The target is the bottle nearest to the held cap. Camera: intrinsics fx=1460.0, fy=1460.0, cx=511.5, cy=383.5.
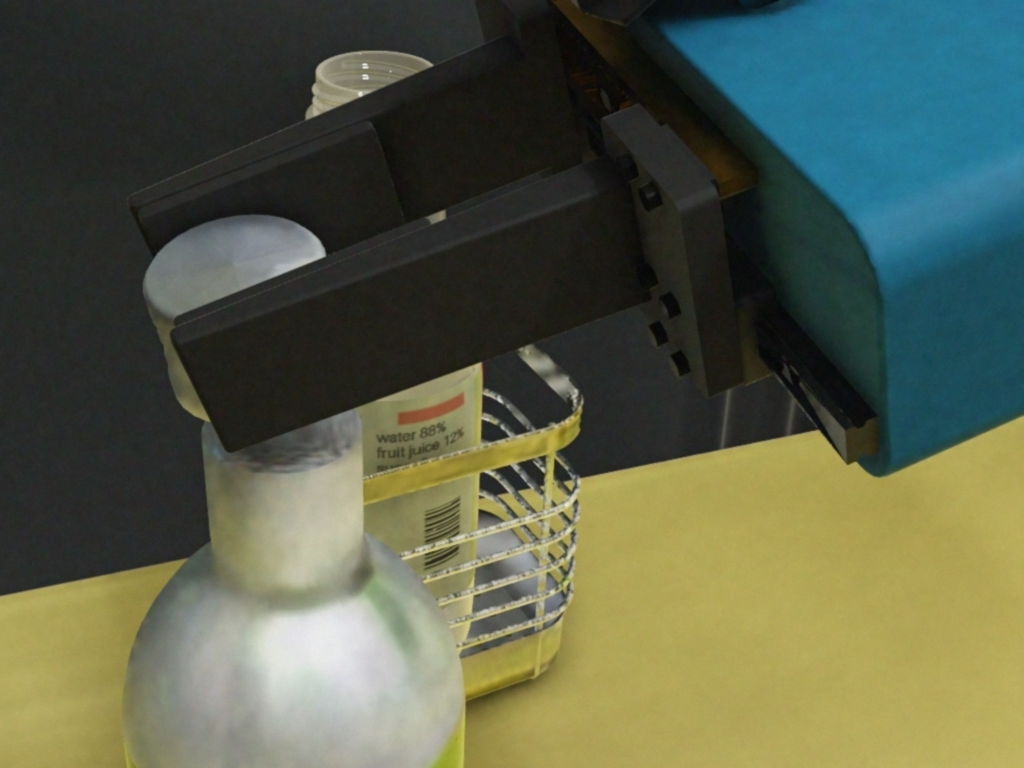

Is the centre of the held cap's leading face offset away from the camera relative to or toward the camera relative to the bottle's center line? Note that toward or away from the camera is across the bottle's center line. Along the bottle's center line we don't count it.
away
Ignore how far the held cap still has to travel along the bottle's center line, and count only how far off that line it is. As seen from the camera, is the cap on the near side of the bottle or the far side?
far
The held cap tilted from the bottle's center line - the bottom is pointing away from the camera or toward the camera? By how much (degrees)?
away, 8°
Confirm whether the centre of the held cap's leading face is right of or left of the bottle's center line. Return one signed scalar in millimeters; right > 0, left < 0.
-3.1
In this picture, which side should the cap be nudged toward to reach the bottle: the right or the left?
It should be nudged toward the right.
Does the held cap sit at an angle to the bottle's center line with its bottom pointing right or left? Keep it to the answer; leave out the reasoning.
right
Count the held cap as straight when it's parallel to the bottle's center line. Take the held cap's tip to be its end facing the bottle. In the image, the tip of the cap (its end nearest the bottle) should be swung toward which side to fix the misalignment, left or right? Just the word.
left
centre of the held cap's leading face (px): [260, 371]
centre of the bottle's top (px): [282, 429]
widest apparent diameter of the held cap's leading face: 176 px
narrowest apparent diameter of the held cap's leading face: 108 px
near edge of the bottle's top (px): [285, 476]
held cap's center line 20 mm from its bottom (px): [236, 275]
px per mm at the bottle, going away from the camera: 3.3
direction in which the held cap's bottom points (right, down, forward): [0.08, 0.75, 0.65]
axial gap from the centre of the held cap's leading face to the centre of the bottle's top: 11.0 mm
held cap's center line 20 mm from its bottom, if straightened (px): [254, 265]
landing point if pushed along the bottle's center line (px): [263, 426]
